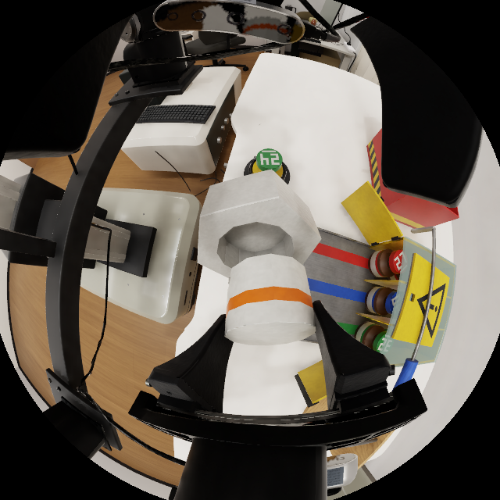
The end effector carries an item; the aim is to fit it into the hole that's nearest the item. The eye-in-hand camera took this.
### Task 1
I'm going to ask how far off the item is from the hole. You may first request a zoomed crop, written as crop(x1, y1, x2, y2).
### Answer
crop(160, 180, 350, 370)
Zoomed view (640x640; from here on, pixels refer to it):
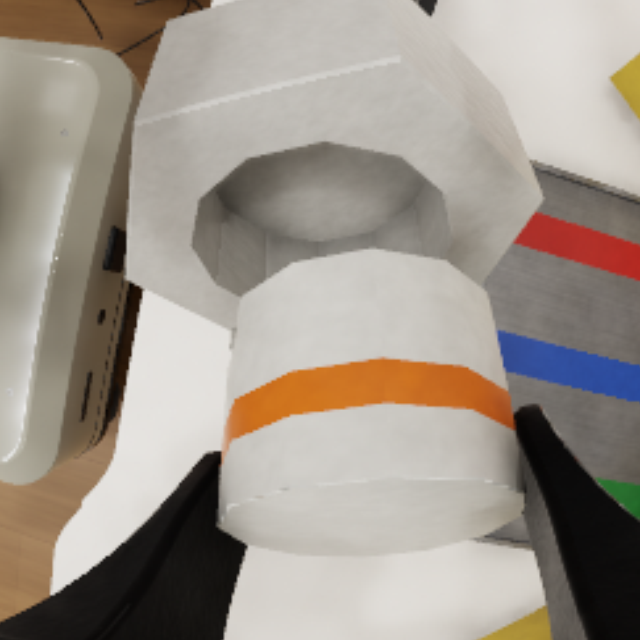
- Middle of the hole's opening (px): (322, 243)
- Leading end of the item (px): (362, 333)
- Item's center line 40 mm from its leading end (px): (371, 490)
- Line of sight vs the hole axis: 50°
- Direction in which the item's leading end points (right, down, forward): [0.00, -0.75, 0.67]
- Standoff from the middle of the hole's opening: 19 mm
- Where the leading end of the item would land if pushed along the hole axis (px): (357, 271)

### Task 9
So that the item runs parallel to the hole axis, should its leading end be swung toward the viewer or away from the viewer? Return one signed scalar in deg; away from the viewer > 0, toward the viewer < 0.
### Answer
-1

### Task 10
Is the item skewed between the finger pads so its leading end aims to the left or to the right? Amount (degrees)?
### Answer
0°

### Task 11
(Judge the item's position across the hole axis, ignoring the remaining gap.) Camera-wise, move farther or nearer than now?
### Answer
Nearer

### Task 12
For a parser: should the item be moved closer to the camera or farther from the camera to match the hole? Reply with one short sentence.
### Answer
It should be moved closer to the camera.
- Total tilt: 1°
